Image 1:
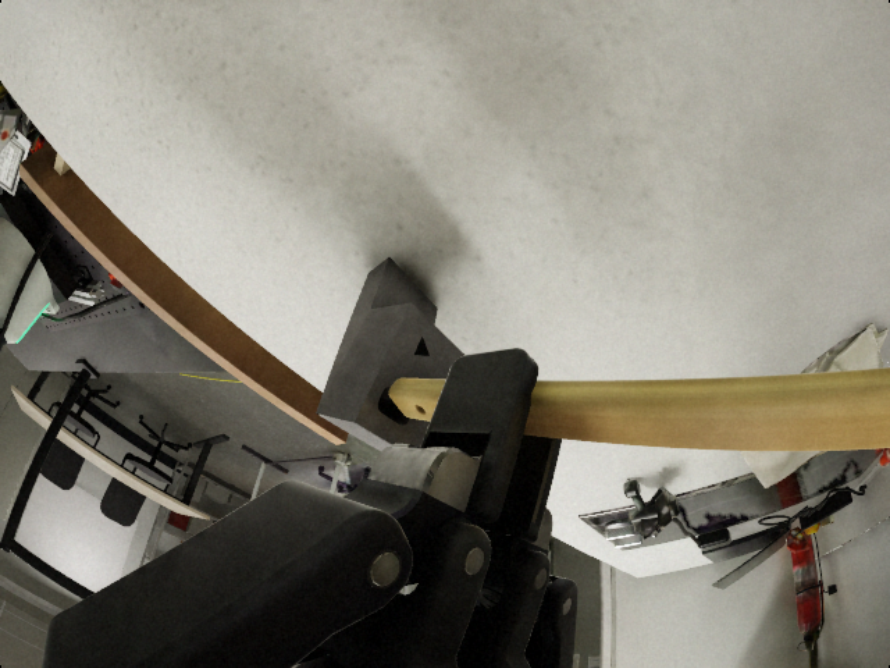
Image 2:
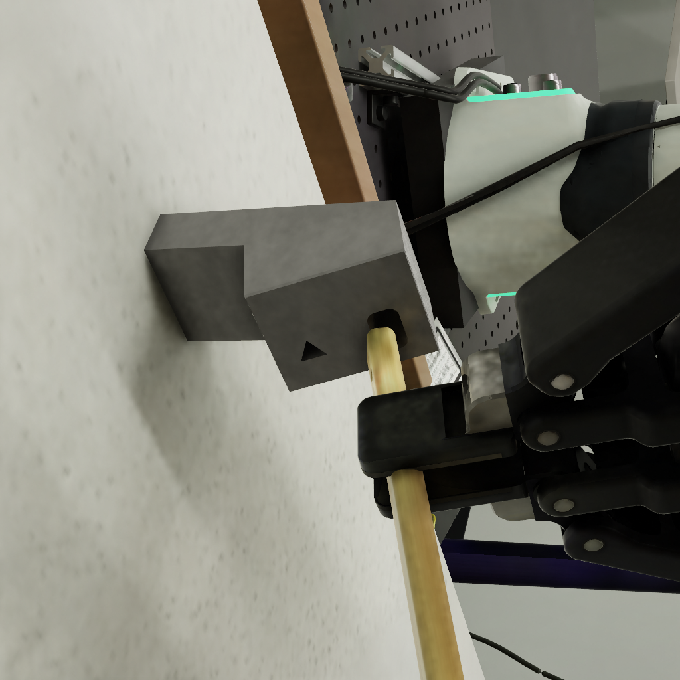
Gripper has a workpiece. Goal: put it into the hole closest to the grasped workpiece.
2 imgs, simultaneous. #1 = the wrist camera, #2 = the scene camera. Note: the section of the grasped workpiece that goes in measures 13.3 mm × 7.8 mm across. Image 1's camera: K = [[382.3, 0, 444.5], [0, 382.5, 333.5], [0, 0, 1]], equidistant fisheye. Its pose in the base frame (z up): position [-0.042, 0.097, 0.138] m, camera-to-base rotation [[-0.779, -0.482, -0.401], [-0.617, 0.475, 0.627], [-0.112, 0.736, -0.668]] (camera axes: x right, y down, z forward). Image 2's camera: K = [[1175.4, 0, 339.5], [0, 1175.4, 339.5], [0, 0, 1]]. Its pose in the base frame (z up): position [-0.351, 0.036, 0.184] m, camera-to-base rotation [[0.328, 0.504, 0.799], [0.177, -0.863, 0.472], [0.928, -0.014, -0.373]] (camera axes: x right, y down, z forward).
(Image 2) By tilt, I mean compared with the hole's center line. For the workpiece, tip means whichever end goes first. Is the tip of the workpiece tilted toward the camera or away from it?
toward

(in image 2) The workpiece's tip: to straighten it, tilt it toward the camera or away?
Away, by 3°.

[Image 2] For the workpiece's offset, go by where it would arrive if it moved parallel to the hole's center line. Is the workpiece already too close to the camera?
No

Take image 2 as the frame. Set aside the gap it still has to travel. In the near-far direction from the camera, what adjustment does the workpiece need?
Move it nearer the camera.

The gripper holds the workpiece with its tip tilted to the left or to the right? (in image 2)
The tip is tilted to the left.

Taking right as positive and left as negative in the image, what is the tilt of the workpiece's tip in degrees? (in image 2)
-2°

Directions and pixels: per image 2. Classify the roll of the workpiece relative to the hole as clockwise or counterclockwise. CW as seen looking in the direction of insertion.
Clockwise

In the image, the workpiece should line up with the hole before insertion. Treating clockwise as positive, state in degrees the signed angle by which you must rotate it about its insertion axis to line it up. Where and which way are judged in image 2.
-17°

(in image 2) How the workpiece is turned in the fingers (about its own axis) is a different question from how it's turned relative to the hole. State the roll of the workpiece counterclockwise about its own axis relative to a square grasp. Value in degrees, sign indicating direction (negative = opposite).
-14

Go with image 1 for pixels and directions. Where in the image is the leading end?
(400, 397)

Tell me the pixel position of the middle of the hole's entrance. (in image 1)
(396, 406)

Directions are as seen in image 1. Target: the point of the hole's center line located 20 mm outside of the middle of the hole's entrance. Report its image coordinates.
(441, 412)

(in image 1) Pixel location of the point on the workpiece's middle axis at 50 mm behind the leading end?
(535, 409)

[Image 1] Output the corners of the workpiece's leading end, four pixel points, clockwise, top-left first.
(397, 375), (417, 402), (404, 418), (383, 392)

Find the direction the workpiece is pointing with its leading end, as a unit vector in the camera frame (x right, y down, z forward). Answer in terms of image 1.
[-0.69, 0.06, 0.72]

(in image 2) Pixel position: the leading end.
(379, 341)

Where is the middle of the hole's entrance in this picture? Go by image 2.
(387, 330)

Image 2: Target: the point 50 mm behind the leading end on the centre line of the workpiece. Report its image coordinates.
(405, 478)

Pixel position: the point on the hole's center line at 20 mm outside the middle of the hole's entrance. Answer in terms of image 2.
(394, 378)

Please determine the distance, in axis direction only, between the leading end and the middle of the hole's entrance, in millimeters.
2 mm

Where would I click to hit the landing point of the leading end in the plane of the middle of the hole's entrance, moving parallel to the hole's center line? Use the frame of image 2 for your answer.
(379, 336)

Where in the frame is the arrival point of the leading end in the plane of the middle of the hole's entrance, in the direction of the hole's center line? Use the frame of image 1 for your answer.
(397, 397)
